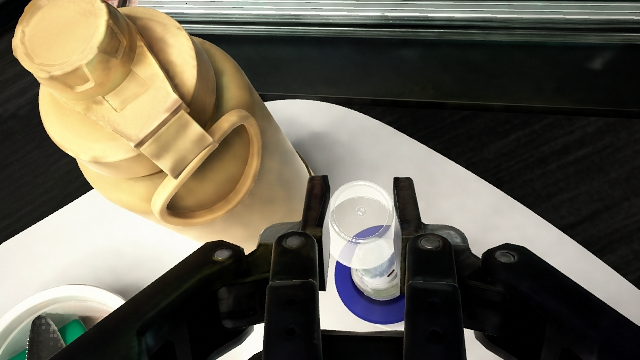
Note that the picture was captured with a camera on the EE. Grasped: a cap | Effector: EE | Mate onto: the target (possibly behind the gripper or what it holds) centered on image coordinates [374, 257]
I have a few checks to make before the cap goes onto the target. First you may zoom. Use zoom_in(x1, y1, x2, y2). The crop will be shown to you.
zoom_in(290, 170, 410, 290)
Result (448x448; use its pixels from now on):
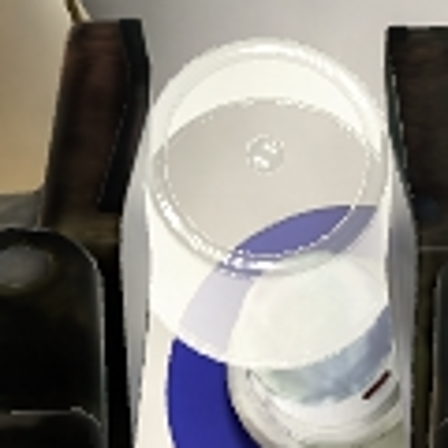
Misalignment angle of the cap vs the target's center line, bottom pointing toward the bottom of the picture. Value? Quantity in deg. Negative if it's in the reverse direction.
0
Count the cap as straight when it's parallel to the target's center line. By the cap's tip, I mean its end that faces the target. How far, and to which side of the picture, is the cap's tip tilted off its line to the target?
6° to the left
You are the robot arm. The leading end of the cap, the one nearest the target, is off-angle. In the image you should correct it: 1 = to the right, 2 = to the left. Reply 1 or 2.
1
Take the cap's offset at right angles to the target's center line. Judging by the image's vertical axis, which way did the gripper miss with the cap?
Up
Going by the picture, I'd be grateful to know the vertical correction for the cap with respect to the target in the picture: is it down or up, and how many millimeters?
Down, 5 mm
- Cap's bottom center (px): [266, 231]
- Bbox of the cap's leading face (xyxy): [129, 97, 406, 369]
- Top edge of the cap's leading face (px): [263, 97]
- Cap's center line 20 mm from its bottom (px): [265, 187]
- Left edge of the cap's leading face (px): [127, 233]
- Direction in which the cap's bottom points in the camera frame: [0.08, 0.29, 0.96]
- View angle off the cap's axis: 11 deg
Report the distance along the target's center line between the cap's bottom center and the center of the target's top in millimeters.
Hard to tell from nearly end-on: about 21 to 45 mm. A look from the side would help.
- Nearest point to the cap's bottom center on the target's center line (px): [290, 281]
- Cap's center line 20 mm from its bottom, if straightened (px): [242, 187]
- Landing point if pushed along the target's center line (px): [294, 282]
